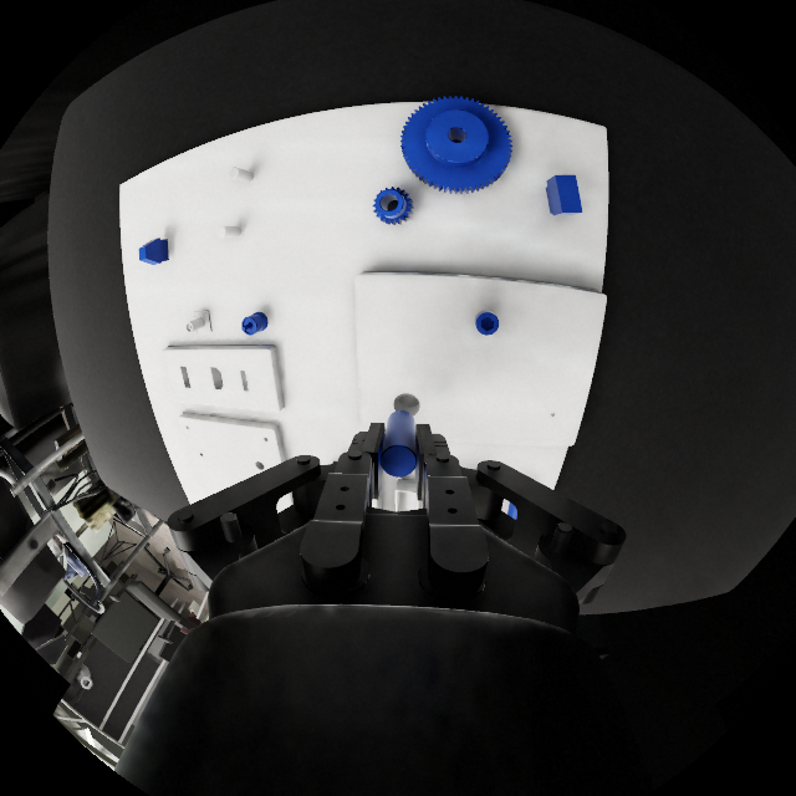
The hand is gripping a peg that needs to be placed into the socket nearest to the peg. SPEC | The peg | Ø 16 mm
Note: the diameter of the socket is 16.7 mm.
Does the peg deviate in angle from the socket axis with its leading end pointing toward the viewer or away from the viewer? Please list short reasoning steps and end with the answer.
If it were straight, the peg would be seen about 31° from end-on
It's seen about 20° from end-on
Its tail end leans 31 - 20 = 11° toward the viewer, so its leading end points away from the viewer
=> away
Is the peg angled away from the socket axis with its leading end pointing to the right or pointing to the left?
left
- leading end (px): (401, 423)
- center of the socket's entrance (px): (406, 405)
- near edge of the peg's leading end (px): (404, 410)
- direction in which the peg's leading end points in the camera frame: [0.03, -0.27, 0.96]
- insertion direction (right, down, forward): [0.14, -0.43, 0.89]
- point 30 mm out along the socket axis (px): (400, 429)
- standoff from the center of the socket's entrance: 22.3 mm
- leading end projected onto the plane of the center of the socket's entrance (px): (405, 405)
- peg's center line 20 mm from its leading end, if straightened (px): (395, 441)
